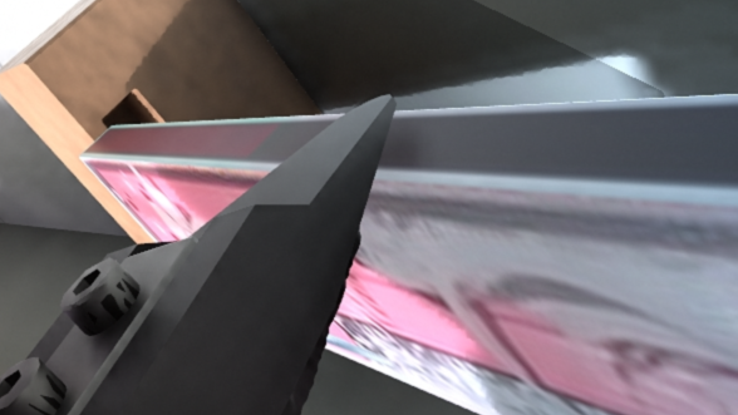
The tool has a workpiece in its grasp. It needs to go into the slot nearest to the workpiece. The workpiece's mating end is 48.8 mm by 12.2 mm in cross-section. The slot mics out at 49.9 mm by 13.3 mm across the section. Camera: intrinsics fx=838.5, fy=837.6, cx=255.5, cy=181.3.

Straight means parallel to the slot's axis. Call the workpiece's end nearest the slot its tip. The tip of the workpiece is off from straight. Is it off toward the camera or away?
away
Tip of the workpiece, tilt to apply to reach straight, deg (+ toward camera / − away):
5°
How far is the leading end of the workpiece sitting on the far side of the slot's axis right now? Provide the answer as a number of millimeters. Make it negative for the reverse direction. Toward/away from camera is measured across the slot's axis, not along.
-8.9
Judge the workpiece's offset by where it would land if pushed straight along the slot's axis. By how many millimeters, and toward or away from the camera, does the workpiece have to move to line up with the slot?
8.9 mm away from the camera.
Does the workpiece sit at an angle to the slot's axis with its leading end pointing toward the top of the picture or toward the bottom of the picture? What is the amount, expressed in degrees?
Up, 3°
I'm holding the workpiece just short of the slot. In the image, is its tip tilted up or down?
Up
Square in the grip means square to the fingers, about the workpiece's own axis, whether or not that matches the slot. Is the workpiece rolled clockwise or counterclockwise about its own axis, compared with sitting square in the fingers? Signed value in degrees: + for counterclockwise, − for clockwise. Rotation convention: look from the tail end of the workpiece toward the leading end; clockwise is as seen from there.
0
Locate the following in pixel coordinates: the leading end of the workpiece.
[160, 213]
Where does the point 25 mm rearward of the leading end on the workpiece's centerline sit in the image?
[199, 222]
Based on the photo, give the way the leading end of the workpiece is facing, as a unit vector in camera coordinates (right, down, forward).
[-0.45, -0.05, 0.89]
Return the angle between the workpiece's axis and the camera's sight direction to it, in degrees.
21°
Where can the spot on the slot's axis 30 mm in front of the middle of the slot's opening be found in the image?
[238, 174]
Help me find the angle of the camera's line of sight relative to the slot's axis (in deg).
26°
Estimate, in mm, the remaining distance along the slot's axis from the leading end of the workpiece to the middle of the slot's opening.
7.0 mm
